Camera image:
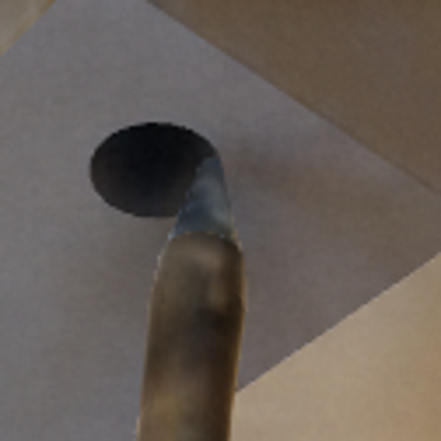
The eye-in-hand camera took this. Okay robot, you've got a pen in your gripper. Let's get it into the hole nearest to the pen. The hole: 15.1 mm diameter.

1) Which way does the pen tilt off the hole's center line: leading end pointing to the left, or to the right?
Right
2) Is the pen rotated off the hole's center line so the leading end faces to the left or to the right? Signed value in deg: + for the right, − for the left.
4
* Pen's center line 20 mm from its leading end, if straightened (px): [212, 307]
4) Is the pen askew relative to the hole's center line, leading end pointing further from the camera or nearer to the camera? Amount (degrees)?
Nearer, 2 deg
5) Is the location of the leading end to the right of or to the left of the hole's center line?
Right
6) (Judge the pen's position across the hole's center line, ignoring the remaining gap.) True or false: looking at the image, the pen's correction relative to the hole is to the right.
False
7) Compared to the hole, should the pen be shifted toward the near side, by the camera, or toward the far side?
Toward the far side, 3.5 mm.
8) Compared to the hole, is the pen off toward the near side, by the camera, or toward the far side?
Toward the near side, 3.5 mm.
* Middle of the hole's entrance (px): [156, 172]
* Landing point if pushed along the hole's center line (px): [211, 149]
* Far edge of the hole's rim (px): [156, 219]
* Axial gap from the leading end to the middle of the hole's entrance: 2.0 mm
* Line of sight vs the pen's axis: 49 deg
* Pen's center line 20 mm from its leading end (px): [198, 311]
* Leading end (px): [211, 163]
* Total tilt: 5 deg
